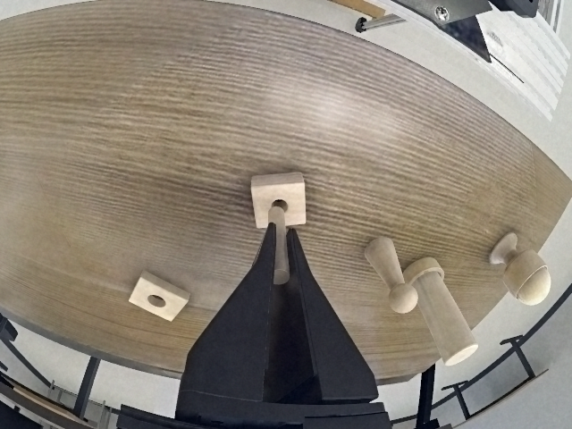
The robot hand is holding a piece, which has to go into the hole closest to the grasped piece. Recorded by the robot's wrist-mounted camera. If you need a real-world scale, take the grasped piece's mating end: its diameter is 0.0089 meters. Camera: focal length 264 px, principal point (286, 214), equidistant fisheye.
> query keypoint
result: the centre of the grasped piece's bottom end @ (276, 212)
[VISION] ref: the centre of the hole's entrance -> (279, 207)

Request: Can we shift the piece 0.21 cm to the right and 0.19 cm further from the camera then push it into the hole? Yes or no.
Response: Yes. It's already straight, so go ahead.

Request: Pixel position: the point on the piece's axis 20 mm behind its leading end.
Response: (277, 234)

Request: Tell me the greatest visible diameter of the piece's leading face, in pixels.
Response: 16

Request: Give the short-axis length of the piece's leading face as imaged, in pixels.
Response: 13

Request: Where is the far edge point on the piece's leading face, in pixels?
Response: (276, 219)

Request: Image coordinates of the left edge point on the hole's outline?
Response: (271, 207)

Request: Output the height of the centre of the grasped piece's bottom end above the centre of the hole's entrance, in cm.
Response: 0.85

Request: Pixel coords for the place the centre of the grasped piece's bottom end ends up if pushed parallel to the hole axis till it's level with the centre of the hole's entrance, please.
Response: (275, 204)
